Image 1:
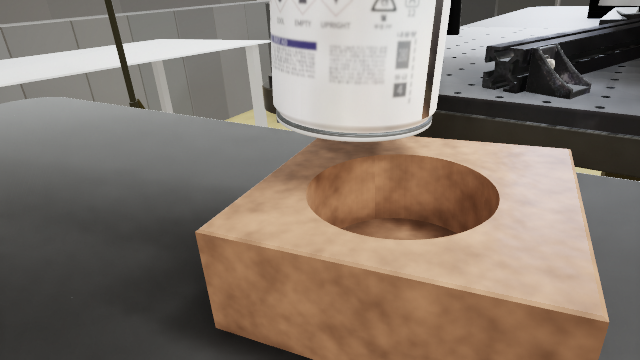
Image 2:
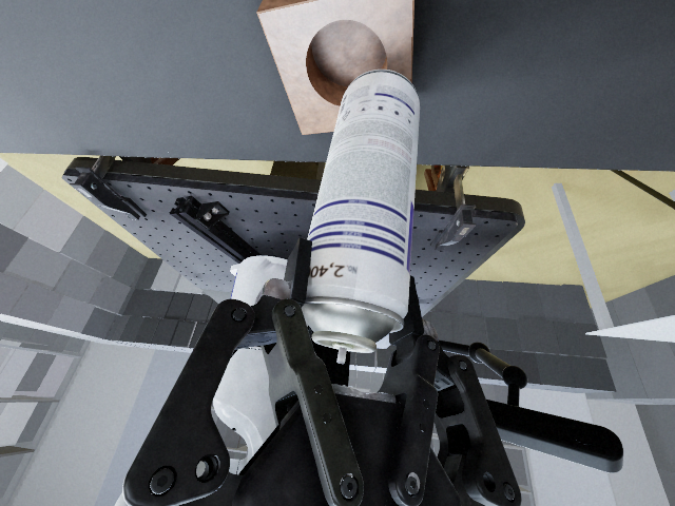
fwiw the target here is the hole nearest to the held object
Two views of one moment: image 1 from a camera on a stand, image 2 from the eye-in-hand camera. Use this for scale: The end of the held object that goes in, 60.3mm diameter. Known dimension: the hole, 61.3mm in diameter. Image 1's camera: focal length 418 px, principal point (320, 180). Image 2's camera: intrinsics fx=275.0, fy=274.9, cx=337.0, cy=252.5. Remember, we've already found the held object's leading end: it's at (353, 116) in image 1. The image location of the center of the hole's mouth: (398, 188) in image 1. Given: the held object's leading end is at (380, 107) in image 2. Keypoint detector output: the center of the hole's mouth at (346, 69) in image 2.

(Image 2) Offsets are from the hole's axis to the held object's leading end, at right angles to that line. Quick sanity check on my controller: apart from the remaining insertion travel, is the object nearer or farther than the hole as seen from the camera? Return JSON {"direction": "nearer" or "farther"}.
{"direction": "farther"}
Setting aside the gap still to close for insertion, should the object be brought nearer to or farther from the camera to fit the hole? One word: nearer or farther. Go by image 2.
nearer
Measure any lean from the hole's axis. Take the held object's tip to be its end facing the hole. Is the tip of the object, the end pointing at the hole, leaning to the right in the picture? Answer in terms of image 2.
Yes
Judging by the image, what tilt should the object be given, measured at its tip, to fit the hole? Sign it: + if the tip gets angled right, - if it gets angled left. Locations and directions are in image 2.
-4°
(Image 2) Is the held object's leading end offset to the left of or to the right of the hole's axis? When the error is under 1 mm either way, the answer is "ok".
right
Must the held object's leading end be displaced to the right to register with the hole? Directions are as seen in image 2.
no
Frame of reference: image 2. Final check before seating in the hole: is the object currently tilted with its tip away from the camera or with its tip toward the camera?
It is tilted with its tip 2° toward the camera.
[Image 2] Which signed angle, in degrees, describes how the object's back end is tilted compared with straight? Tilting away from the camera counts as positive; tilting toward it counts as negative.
+2°
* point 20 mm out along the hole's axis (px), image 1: (400, 130)
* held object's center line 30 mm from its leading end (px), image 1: (357, 33)
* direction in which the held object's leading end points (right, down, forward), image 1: [-0.01, 0.90, 0.43]
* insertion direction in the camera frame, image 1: [0.06, 0.91, 0.42]
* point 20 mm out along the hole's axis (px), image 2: (343, 84)
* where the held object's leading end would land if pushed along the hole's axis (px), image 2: (380, 94)
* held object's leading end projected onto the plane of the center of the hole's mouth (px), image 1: (354, 155)
